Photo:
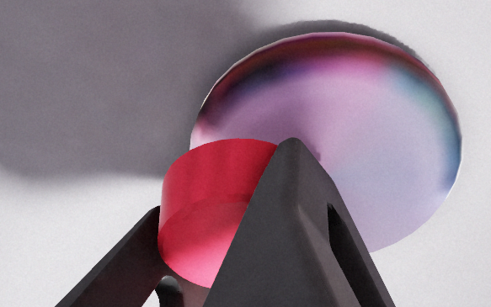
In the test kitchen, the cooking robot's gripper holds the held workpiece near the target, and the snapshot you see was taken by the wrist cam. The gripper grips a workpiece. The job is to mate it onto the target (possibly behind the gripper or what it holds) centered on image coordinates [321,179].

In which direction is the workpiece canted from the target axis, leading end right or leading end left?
Left
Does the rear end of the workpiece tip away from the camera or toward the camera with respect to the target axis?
Away
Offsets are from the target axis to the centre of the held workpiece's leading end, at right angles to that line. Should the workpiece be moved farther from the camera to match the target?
No
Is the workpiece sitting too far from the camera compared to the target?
Yes
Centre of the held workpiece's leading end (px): [238, 193]
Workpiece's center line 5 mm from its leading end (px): [238, 212]
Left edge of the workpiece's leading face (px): [162, 195]
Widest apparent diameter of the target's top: 257 px
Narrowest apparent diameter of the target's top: 194 px
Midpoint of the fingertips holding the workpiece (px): [238, 195]
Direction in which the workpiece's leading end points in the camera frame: [-0.03, -0.78, 0.62]
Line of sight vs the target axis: 41°
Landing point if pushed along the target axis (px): [240, 179]
